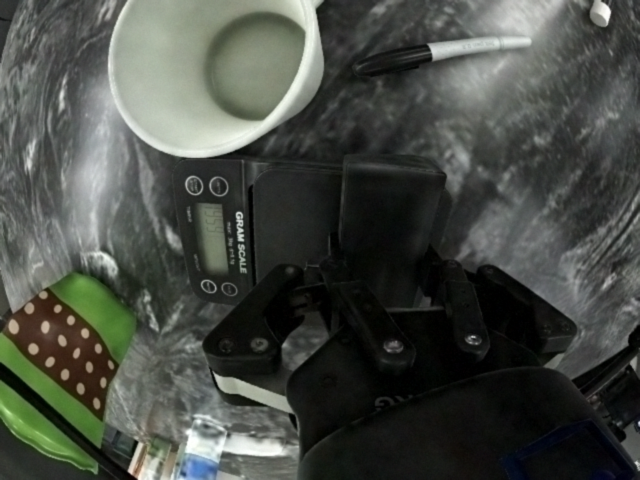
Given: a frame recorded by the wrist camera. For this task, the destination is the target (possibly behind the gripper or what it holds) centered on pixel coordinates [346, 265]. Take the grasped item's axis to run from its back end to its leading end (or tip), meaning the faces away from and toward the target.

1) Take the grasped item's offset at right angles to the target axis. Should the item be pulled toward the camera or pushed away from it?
pushed
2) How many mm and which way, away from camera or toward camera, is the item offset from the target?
14 mm toward the camera.
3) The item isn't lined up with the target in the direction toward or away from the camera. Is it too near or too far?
Too near
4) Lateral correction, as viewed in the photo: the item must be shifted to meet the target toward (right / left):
Left
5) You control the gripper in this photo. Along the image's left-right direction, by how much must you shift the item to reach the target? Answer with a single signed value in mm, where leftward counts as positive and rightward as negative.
+20 mm
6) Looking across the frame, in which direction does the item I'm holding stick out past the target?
To the right.
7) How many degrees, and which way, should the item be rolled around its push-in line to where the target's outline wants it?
2° clockwise.
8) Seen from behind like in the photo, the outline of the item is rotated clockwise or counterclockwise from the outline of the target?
counterclockwise
